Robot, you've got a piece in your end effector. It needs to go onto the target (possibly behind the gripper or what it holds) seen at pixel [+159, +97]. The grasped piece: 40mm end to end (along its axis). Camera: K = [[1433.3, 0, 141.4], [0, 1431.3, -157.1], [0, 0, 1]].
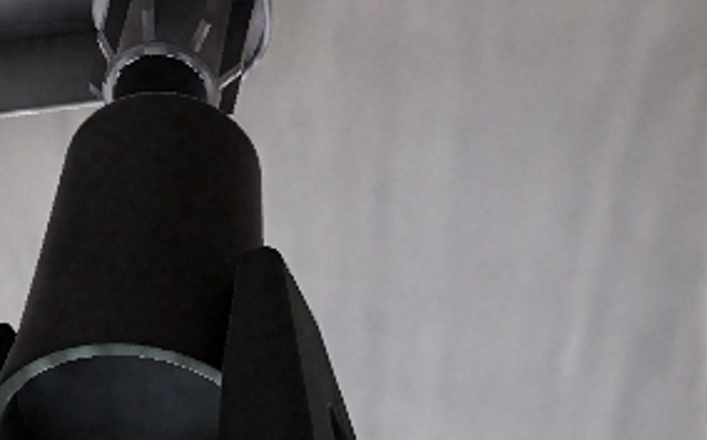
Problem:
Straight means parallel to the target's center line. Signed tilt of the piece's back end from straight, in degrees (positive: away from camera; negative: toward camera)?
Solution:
+7.0°
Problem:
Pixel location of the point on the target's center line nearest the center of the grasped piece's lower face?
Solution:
[149, 133]
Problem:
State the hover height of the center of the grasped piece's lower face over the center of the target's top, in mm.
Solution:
8
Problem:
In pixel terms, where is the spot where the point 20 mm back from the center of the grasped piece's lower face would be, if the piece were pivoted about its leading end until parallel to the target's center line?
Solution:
[139, 271]
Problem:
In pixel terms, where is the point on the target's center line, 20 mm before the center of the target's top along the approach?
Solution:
[135, 191]
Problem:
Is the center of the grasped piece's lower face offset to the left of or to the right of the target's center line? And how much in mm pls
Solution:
2 mm right
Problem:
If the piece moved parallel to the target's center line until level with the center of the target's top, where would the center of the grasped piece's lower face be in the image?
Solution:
[172, 127]
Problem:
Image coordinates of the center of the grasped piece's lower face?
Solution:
[164, 164]
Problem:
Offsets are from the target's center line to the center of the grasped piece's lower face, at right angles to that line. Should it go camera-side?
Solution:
Yes.
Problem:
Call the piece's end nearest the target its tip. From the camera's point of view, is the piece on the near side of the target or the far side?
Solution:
The far side.
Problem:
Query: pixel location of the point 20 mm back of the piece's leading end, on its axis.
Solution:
[149, 292]
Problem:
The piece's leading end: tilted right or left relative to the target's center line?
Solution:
left
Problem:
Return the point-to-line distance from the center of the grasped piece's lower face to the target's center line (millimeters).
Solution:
4
